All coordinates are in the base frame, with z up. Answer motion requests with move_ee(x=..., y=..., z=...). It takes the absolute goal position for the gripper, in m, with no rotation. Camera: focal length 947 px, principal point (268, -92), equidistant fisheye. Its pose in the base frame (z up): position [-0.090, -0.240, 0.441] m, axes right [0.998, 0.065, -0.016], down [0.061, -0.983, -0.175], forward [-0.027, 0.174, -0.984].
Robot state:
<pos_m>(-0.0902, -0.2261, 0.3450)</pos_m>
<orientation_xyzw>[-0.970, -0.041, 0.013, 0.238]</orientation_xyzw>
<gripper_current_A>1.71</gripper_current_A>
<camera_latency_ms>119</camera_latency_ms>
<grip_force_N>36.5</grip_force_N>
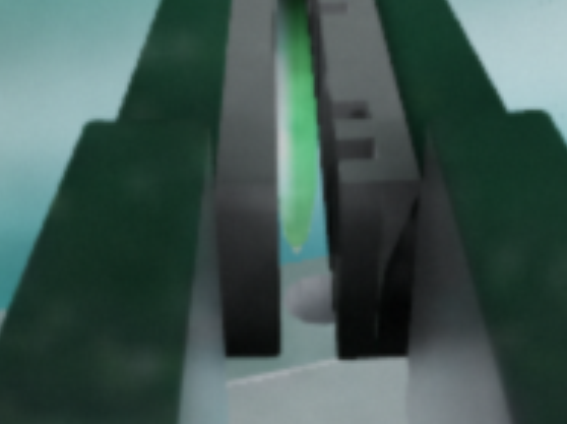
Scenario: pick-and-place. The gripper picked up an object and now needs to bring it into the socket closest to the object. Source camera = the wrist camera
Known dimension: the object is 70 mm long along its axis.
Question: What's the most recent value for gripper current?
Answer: 1.71 A

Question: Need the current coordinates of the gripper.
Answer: (-0.0902, -0.2261, 0.3450)

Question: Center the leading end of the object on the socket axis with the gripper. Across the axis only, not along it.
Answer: move_ee(x=-0.0871, y=-0.2266, z=0.3465)
